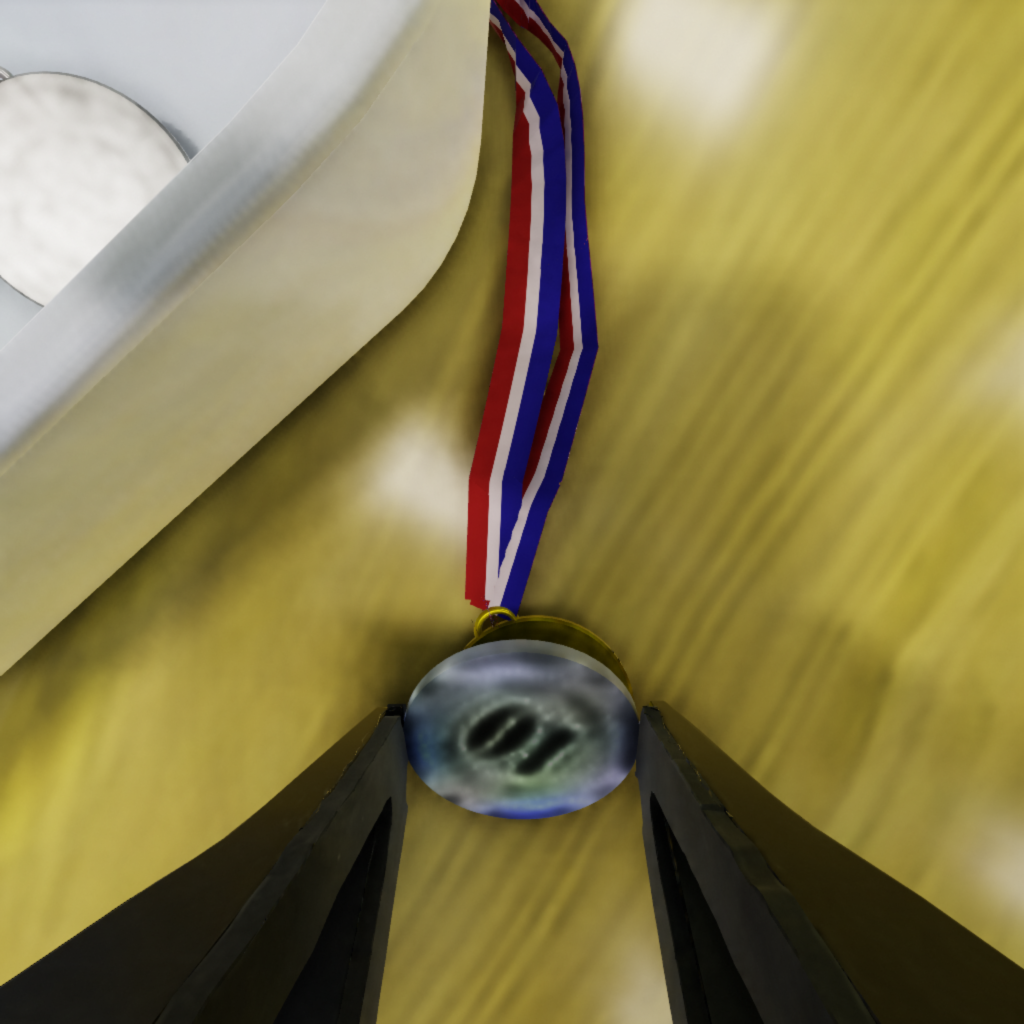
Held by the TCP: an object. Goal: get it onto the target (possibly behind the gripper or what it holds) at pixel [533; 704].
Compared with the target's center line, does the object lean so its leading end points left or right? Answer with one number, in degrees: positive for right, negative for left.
-1.3
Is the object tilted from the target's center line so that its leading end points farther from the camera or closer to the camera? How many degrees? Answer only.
20.6 deg closer
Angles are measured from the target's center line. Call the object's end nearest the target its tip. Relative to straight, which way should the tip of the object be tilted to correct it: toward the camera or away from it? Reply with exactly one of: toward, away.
away
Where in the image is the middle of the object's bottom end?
[521, 728]
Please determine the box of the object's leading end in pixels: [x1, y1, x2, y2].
[405, 638, 637, 803]
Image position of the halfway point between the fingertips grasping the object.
[521, 734]
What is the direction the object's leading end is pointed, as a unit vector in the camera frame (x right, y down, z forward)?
[0.02, -0.45, 0.89]
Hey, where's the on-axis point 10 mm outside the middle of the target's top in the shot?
[533, 731]
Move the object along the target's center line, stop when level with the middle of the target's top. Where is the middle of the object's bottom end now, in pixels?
[522, 705]
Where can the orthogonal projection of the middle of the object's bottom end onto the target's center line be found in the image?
[533, 728]
